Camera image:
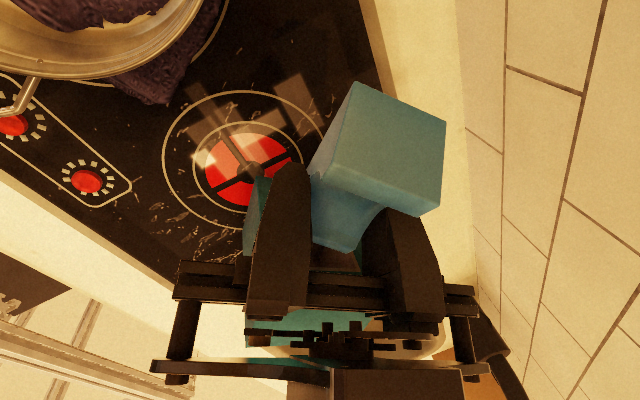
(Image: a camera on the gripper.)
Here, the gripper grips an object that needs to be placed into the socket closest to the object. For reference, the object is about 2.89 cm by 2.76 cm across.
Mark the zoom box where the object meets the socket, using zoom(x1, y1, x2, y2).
zoom(130, 0, 470, 340)
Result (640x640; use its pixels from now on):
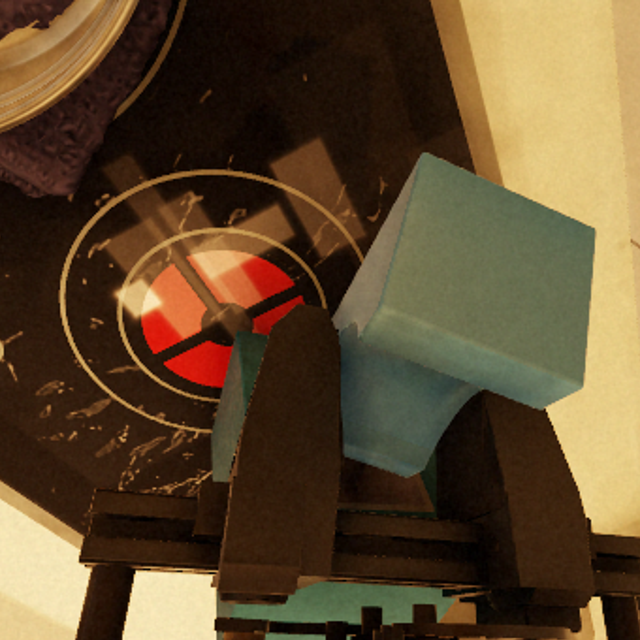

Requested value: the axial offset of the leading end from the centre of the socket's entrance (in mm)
15.3 mm

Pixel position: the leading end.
(364,404)

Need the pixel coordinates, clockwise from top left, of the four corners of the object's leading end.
(323,334), (430,374), (408,479), (289,438)

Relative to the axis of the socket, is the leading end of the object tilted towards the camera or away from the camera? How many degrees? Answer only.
away, 31°

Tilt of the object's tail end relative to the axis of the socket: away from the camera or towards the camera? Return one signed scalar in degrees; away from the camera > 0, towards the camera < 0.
-31

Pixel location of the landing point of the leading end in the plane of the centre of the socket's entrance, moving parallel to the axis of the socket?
(344,450)

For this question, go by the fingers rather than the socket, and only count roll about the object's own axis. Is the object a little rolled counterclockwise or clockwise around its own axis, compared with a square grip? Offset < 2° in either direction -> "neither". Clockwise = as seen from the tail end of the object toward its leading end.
clockwise

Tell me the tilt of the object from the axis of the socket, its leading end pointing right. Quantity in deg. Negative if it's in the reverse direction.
-9

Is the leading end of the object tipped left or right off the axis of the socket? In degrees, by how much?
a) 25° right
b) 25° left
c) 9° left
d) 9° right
c

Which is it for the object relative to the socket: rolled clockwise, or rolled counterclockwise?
clockwise

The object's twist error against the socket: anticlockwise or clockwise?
The twist error is clockwise.

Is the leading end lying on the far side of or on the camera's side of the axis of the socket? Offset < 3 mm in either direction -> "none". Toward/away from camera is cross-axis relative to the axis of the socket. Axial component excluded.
none

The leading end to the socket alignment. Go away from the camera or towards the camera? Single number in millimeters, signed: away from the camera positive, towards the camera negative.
-0.2

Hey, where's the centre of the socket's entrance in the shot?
(345,451)

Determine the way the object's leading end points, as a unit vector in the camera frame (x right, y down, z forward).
[-0.28, 0.35, 0.89]

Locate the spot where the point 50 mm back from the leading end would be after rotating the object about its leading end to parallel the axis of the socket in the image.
(452,203)
